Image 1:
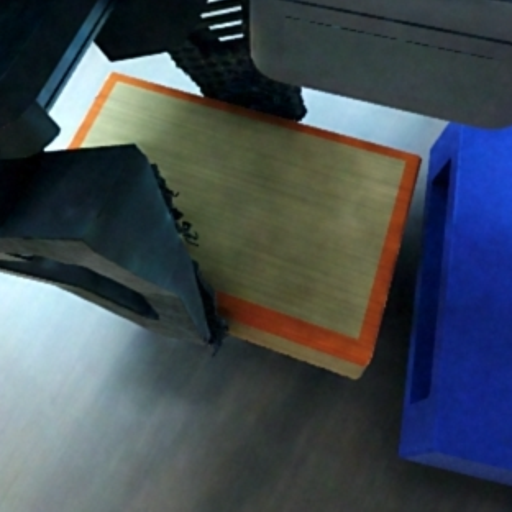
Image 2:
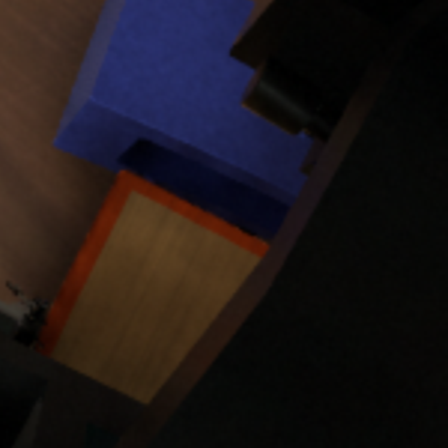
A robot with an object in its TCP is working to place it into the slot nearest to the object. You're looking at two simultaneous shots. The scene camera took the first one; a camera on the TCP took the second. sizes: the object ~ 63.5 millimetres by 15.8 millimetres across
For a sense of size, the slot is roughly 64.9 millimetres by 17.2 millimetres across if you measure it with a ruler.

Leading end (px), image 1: (392, 263)
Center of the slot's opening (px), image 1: (430, 277)
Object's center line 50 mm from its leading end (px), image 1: (213, 206)
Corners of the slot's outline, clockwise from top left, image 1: (451, 155), (429, 397), (409, 405), (431, 181)
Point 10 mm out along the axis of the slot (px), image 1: (392, 269)
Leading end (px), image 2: (240, 241)
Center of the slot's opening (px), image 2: (249, 204)
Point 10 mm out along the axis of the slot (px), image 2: (240, 242)
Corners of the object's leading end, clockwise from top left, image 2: (122, 165), (369, 299), (339, 308), (110, 187)
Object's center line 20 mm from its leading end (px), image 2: (205, 317)
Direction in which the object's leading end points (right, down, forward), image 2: [0.42, -0.90, 0.11]
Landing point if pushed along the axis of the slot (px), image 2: (250, 200)
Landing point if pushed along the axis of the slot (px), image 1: (433, 271)
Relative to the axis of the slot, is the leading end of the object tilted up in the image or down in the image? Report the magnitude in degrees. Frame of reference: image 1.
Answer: Down, 5.9°
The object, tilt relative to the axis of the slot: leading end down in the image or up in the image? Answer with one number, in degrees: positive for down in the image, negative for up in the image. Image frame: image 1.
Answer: 5.9
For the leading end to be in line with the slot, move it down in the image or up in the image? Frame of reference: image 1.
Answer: Down
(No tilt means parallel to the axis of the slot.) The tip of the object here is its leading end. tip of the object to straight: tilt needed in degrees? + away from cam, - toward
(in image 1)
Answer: +6.6°
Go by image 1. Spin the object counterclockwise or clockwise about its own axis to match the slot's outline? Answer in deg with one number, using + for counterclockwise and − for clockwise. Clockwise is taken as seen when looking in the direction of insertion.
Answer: -9.6
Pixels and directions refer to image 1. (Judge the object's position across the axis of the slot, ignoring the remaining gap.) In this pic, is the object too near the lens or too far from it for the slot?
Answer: Too near
